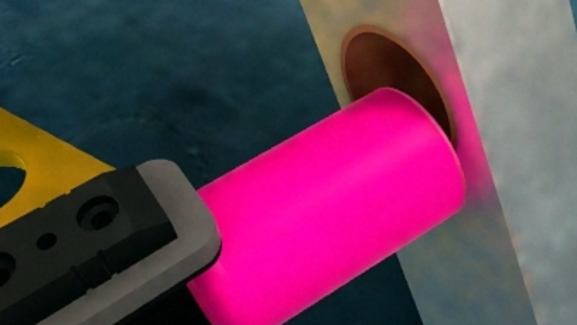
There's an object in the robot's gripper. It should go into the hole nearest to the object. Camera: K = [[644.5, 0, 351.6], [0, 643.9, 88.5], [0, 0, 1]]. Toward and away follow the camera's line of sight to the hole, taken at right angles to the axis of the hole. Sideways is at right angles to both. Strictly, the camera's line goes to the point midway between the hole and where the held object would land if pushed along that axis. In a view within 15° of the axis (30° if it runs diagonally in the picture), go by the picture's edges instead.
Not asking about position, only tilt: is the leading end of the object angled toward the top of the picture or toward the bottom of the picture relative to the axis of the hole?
down
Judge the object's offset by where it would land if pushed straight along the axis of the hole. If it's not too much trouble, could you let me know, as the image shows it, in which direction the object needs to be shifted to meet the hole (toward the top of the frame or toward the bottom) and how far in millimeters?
Toward the top of the frame, 11.6 mm
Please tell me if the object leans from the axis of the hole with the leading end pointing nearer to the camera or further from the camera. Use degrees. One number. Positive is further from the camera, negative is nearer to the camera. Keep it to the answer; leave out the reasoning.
-4
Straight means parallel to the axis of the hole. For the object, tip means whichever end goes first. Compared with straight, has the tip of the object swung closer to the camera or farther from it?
closer
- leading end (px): (414, 150)
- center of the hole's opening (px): (394, 100)
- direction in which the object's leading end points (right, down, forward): [0.79, -0.45, 0.41]
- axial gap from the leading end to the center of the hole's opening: 1.8 mm
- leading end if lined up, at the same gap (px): (388, 104)
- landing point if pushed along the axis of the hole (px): (420, 146)
